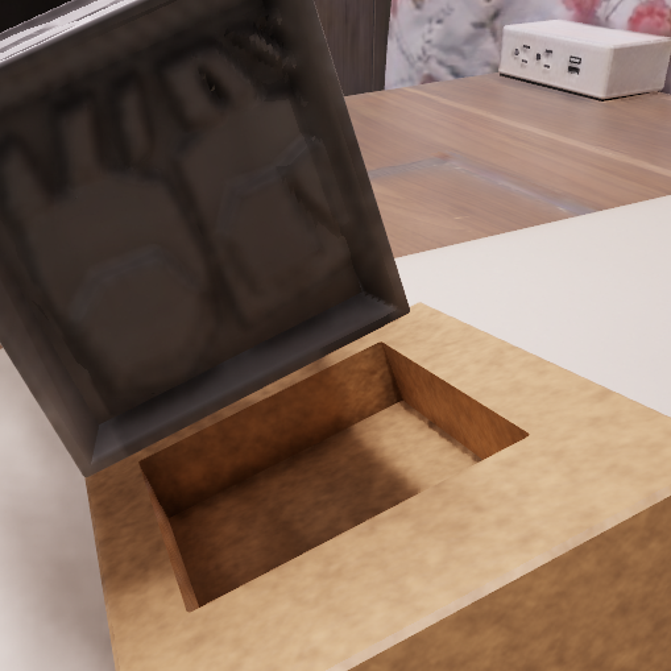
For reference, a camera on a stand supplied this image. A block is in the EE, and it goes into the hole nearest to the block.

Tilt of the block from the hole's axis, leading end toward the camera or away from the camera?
away
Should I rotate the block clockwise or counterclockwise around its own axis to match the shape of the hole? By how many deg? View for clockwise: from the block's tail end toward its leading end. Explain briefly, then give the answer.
Across its leading end, its midline runs from (66, 399) to (342, 261)
Matched to the hole, that would run from (66, 400) to (342, 260)
So it's rolled about 1° clockwise
Answer: counterclockwise, 1 degree
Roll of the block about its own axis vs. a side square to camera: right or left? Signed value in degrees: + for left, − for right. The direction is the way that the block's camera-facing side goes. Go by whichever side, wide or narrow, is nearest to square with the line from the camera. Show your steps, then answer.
Across its leading end, its midline runs from (66, 399) to (342, 261)
Square to the camera, that would run from (65, 394) to (346, 264)
So it's rolled about 4° right
Answer: -4
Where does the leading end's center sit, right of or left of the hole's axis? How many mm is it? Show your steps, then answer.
Leading end at (206, 329), hole at (303, 450)
Gap along the axis ≈ 26.6 mm
Pushed straight in, it lands at (263, 455)
Its miss has a component of 38.3 px left
Scale that way ≈ 5.49 px/mm
Offset = 38.3 / 5.49 = 7.0 mm
Answer: left, 7.0 mm
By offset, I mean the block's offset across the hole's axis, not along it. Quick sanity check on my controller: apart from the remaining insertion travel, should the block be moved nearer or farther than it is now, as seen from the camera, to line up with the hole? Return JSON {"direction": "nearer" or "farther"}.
{"direction": "nearer"}
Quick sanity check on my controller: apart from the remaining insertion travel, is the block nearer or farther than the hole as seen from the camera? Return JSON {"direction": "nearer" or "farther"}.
{"direction": "farther"}
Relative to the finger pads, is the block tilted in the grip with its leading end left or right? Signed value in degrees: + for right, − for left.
0
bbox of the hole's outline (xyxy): [138, 341, 531, 614]
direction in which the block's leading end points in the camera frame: [0.35, 0.79, 0.50]
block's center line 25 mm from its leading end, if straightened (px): (145, 194)
